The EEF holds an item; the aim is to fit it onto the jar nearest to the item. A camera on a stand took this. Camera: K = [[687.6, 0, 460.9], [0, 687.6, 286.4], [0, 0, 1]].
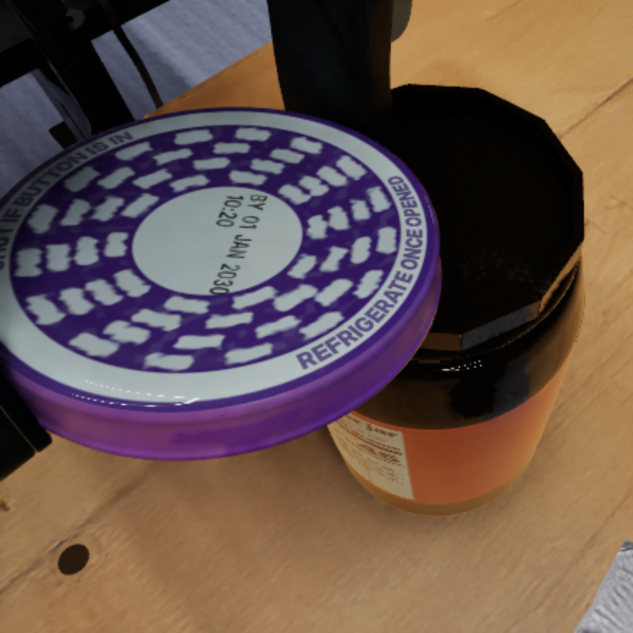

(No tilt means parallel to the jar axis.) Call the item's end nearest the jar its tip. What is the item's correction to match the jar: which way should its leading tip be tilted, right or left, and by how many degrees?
Right, 8 degrees

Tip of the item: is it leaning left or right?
Left.

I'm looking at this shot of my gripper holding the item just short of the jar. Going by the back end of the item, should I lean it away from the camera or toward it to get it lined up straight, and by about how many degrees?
Toward the camera, 12°

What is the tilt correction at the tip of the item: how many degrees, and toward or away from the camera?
12° away from the camera

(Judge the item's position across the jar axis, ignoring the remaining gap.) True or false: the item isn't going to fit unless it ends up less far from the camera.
False

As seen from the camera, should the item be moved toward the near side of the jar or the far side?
far

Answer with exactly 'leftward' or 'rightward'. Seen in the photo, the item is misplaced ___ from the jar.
leftward
